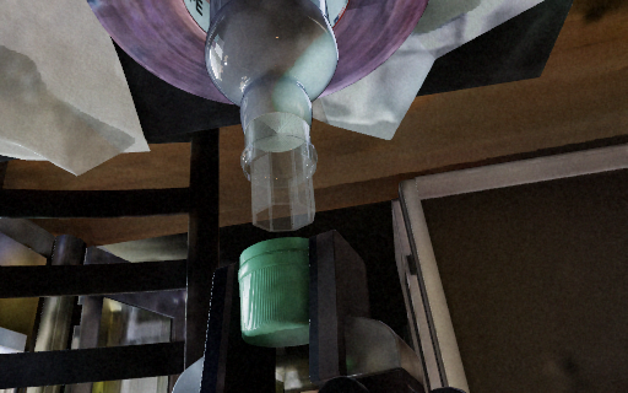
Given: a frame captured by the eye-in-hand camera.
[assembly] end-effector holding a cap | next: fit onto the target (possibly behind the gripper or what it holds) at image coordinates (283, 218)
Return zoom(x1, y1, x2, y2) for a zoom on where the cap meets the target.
zoom(150, 120, 420, 390)
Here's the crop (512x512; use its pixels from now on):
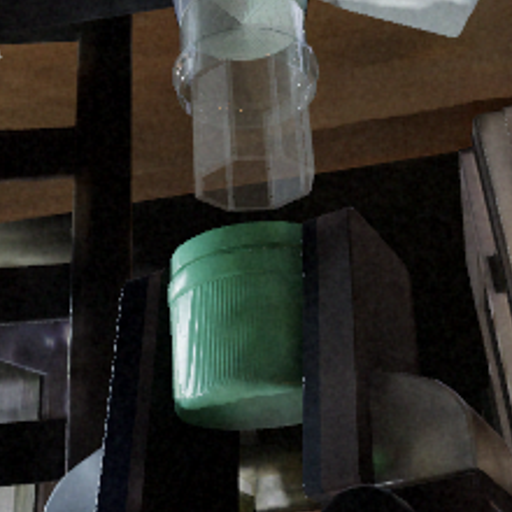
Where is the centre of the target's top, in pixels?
(254, 185)
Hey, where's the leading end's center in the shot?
(255, 256)
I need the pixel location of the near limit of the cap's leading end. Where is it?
(252, 221)
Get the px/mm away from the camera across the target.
2.8
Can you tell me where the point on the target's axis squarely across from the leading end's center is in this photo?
(260, 268)
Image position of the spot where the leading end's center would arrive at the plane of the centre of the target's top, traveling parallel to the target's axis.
(249, 171)
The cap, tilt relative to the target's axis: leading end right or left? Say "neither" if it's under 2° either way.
neither
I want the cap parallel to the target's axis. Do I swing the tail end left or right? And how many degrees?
left, 1°
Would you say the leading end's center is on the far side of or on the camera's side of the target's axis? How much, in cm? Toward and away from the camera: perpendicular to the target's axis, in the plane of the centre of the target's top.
camera's side, 0.48 cm
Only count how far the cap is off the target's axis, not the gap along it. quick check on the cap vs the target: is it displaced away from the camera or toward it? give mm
toward the camera, 4.8 mm
